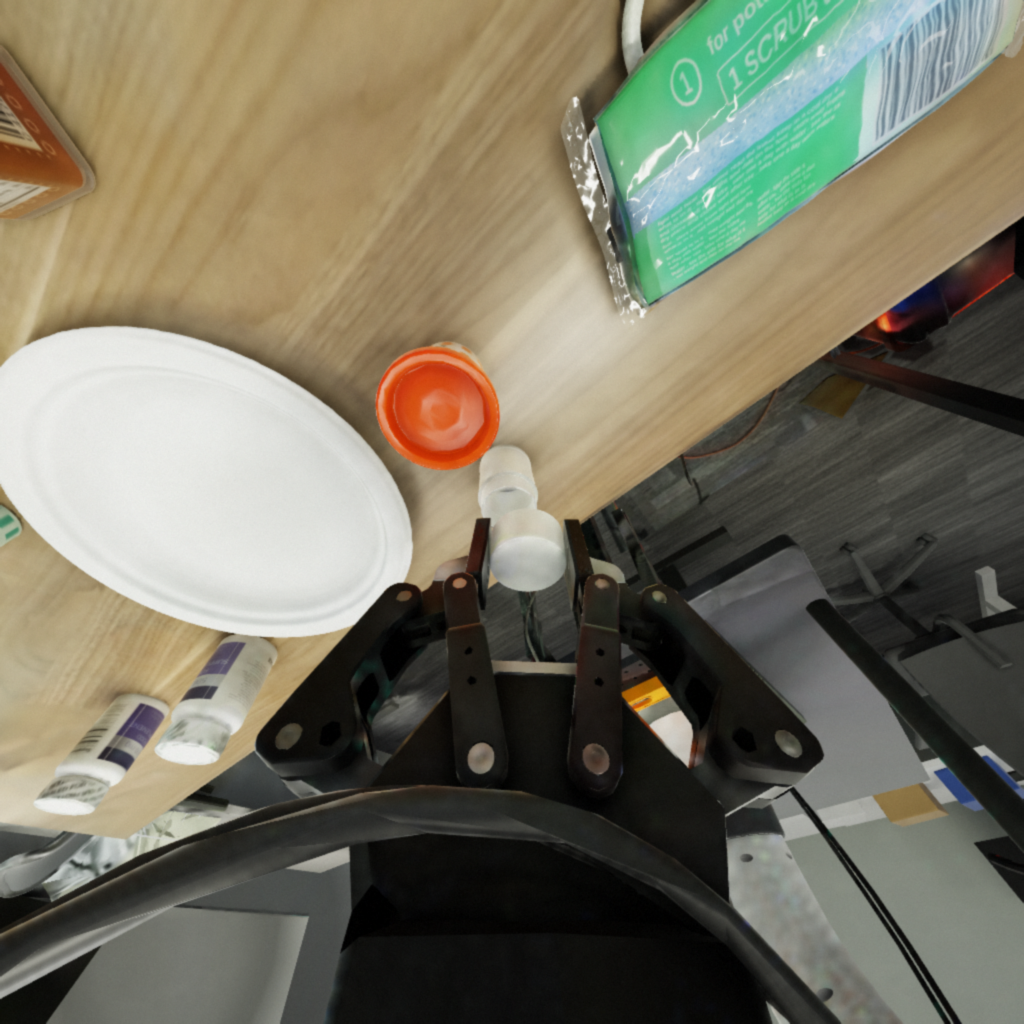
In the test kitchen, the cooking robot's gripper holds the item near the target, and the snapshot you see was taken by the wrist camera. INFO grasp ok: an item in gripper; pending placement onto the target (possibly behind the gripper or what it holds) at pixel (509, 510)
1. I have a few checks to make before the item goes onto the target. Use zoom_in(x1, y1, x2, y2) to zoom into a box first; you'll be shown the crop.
zoom_in(440, 440, 600, 600)
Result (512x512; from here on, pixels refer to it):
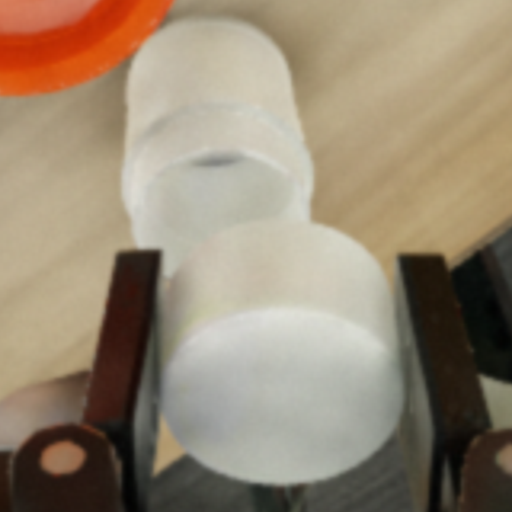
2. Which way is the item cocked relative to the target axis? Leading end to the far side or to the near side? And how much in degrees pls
near side, 1°
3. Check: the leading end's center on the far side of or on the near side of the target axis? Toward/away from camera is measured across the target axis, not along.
near side
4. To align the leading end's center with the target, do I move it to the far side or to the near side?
far side
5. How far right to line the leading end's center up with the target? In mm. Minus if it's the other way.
-7
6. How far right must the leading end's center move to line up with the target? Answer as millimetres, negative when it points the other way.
-7
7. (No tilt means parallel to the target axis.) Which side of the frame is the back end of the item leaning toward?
Left
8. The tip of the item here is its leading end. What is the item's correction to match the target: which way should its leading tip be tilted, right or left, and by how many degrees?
Left, 4 degrees
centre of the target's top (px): [221, 224]
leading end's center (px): [278, 308]
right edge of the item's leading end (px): [391, 301]
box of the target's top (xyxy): [132, 147, 310, 295]
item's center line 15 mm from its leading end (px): [280, 381]
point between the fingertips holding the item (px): [277, 300]
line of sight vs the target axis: 35°
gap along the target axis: 26 mm
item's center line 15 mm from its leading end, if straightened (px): [287, 380]
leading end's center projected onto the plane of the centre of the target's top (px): [264, 206]
